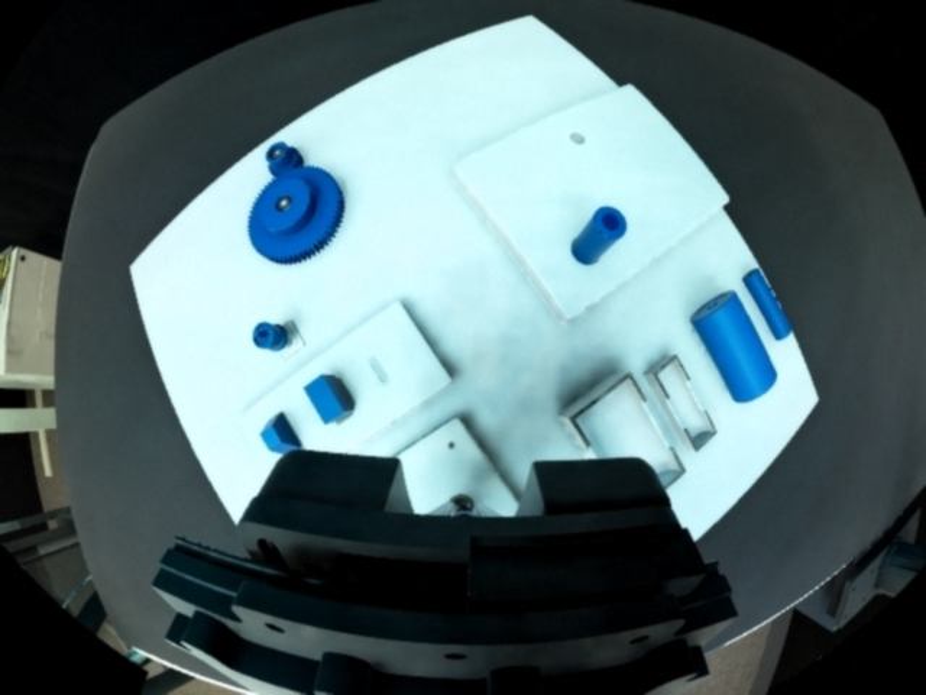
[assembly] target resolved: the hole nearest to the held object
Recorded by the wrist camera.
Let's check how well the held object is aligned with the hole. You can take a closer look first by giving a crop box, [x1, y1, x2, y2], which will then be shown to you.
[380, 400, 530, 550]
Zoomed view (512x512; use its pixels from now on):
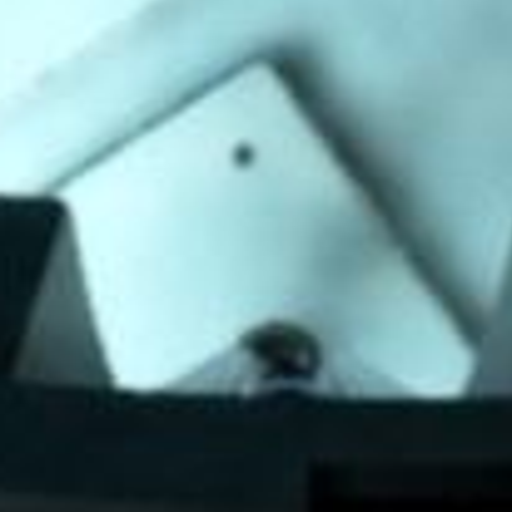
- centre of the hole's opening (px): [276, 360]
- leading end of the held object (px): [287, 387]
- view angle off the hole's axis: 20°
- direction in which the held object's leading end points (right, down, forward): [0.02, 0.23, 0.97]
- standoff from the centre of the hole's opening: 1.8 mm
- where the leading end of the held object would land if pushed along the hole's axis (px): [287, 383]
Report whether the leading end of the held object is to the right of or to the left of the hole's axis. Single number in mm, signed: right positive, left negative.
1.7
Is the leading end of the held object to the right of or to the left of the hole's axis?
right
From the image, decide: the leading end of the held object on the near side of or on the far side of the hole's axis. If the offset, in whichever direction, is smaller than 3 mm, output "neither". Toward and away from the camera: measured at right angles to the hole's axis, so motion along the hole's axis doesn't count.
far side
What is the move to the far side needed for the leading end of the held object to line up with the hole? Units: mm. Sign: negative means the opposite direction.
-3.8
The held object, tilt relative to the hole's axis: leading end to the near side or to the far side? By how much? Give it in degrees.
Unclear from this view: probably between 18° to the near side and 22° to the far side. I'd look again from closer, or from another side.
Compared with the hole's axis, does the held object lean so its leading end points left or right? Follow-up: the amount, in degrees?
Unclear from this view: somewhere between 9° left and 27° right. A closer look or another angle would help.
